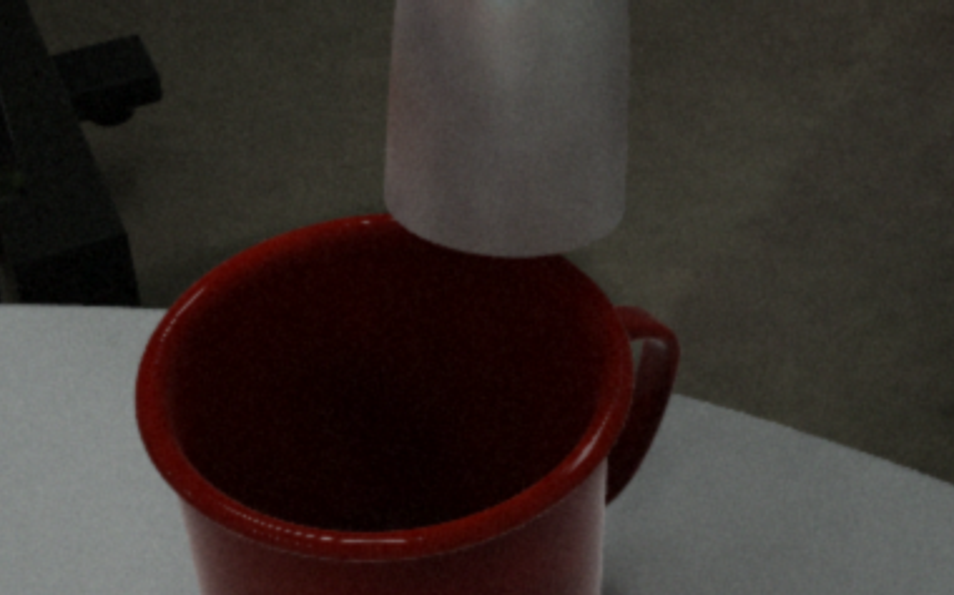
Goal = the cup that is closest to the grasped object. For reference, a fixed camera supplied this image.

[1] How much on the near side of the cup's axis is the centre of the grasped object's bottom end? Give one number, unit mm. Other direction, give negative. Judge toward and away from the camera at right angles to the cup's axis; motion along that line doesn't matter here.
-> -28.8
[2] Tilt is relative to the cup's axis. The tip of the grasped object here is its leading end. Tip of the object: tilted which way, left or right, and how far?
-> 6° to the left
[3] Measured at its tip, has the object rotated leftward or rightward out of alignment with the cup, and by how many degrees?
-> Leftward, 6°
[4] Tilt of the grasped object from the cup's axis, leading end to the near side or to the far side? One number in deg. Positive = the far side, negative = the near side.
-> -11
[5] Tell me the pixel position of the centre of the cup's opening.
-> (380, 365)
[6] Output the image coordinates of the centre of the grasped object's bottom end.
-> (503, 202)
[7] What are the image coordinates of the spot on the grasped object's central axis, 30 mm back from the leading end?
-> (513, 53)
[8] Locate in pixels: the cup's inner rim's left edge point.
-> (154, 379)
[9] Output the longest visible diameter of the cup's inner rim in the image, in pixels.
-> 448 px
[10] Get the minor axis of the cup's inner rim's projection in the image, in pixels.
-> 304 px
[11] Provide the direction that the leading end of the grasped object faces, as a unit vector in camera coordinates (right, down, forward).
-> [-0.02, 0.85, 0.53]
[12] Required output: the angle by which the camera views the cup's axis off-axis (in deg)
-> 48°
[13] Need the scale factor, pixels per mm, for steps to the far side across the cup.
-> 3.7
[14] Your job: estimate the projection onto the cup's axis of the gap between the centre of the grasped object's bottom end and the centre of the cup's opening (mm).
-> 13.3 mm
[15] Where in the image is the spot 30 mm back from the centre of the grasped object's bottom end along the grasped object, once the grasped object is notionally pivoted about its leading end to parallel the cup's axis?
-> (499, 69)
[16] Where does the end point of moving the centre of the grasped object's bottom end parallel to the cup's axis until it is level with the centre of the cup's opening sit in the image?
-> (505, 257)
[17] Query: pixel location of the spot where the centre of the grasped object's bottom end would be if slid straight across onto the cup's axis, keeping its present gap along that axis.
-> (375, 310)
